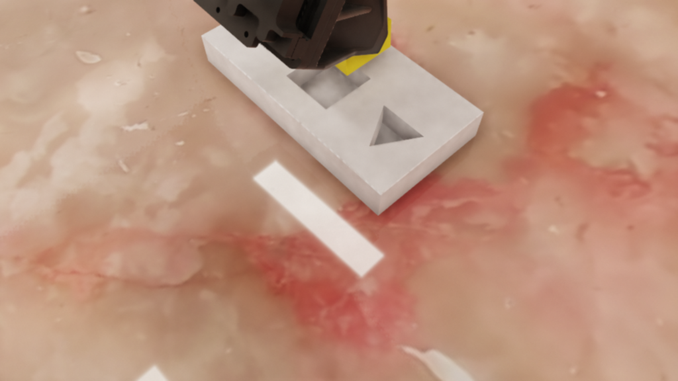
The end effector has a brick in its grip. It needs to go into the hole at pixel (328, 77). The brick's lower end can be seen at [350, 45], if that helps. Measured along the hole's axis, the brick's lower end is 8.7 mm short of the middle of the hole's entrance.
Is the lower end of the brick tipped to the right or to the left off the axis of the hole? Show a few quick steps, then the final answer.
Lower end at [350, 45]
10 mm back along its center line: [349, 32]
If it were straight, that would be at [350, 31]
The difference has a component of 1.2 px to the left
At about 1.85 px/mm, that's 1.2 / 1.85 = 0.6 mm
Its rear end leans asin(0.6 / 10) = 3° that way, so its lower end points to the right
So: right
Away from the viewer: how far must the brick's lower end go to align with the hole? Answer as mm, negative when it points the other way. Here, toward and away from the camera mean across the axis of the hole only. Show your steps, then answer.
Lower end at [350, 45], hole at [328, 77]
Gap along the axis ≈ 8.7 mm
Pushed straight in, it lands at [350, 57]
Its miss has a component of 19.8 px away from the viewer
Scale that way ≈ 1.28 px/mm
Offset = 19.8 / 1.28 = 15.5 mm
So: -15.5
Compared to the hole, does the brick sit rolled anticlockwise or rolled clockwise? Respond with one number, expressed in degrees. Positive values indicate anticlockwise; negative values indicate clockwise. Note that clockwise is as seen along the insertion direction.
-3
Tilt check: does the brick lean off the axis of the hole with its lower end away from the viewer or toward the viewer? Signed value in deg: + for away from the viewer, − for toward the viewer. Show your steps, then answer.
Lower end at [350, 45]
10 mm back along its center line: [349, 32]
If it were straight, that would be at [350, 31]
The difference has a component of 0.4 px toward the viewer
At about 1.26 px/mm, that's 0.4 / 1.26 = 0.3 mm
Its rear end leans asin(0.3 / 10) = 2° that way, so its lower end points away from the viewer
So: 2
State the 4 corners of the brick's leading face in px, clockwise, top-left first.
[310, 45], [353, 17], [390, 46], [347, 76]
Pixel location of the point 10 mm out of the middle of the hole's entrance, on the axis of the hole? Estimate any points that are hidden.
[328, 63]
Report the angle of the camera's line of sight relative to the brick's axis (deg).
46°
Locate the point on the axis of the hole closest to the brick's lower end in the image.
[328, 65]
